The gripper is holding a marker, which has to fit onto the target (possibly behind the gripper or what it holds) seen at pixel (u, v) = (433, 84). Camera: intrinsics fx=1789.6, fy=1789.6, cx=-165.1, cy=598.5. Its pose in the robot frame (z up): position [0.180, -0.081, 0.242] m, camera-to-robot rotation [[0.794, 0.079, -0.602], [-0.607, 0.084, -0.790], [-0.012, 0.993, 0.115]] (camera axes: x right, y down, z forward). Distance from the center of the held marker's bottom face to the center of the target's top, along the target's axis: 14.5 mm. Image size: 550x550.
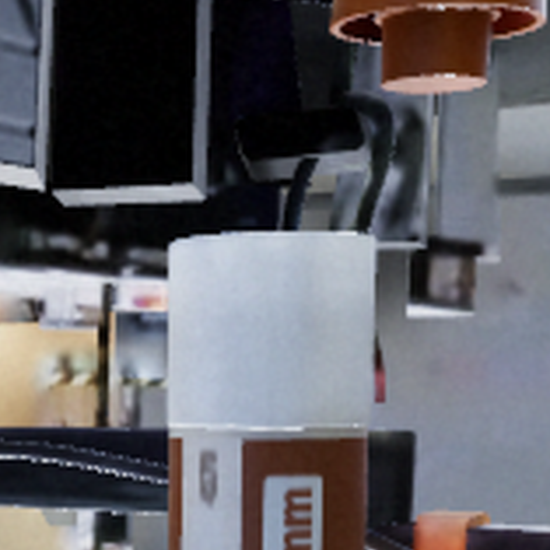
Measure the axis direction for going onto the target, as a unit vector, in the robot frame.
[0.00, 0.00, -1.00]

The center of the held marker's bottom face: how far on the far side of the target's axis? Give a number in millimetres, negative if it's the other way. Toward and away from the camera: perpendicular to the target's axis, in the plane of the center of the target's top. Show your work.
Leading end at (271, 239), target at (433, 84)
Gap along the axis ≈ 14.5 mm
Pushed straight on, it lands at (278, 71)
Its miss has a component of 18.7 px to the near side
Scale that way ≈ 1.91 px/mm
Offset = 18.7 / 1.91 = 9.8 mm
Answer: -9.8

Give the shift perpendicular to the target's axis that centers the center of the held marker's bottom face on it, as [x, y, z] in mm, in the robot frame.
[8.9, -14.1, 0.0]

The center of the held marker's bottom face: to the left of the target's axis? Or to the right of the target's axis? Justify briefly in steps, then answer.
Leading end at (271, 239), target at (433, 84)
Gap along the axis ≈ 14.5 mm
Pushed straight on, it lands at (278, 71)
Its miss has a component of 156.3 px left
Scale that way ≈ 11.62 px/mm
Offset = 156.3 / 11.62 = 13.5 mm
Answer: Left

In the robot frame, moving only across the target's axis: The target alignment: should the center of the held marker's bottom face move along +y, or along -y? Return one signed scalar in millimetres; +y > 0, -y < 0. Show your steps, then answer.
Move right ≈ 13.4 mm, along [0.93, -0.37, 0.00]
Move to the far side ≈ 9.8 mm, along [-0.37, -0.93, 0.00]
y: 13.4 × -0.37 + 9.8 × -0.93 = -14.1 mm
Answer: -14.1

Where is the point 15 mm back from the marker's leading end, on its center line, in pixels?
(268, 409)

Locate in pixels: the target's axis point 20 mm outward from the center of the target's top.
(422, 306)

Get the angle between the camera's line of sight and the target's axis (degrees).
81
